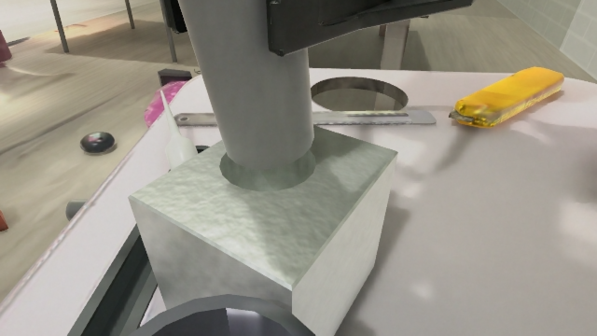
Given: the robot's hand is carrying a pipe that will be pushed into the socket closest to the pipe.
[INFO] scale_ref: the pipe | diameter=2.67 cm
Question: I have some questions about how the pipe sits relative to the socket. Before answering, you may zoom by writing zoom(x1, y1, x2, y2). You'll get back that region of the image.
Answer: zoom(100, 0, 390, 290)
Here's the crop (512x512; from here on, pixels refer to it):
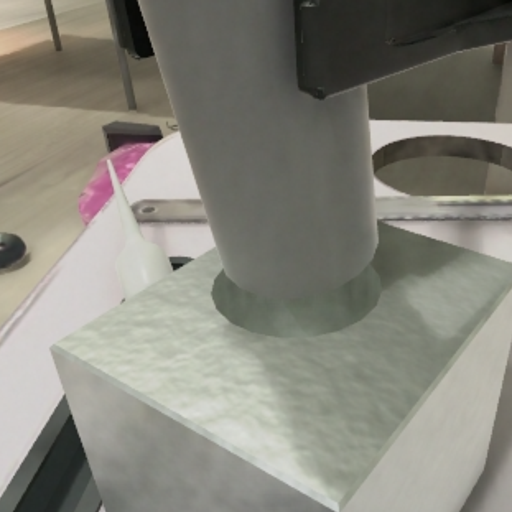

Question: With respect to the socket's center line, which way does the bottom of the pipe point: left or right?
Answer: Right

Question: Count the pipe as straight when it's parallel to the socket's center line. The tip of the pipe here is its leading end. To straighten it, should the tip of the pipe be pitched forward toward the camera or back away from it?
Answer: The tip should be pitched forward toward the camera.

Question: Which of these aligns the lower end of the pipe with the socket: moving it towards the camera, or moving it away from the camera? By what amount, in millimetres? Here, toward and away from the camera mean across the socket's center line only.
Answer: 2 mm towards

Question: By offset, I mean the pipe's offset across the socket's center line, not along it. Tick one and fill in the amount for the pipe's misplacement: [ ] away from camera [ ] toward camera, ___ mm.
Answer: Away from camera, 2 mm

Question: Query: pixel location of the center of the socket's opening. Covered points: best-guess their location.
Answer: (297, 285)

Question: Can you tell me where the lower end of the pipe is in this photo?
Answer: (299, 243)

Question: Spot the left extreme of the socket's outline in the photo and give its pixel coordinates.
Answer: (211, 288)

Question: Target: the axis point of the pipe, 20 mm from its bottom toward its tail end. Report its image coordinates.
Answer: (278, 137)

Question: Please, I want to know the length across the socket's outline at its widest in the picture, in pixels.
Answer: 169

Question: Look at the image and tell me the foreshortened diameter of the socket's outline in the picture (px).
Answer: 94

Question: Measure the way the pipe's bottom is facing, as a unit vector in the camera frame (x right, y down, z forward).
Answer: [0.09, 0.71, 0.70]

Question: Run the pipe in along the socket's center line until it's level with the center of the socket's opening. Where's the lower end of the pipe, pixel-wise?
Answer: (300, 280)

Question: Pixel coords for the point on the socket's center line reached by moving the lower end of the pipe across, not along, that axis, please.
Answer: (295, 247)

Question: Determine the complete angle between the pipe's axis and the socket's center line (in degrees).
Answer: 11.2
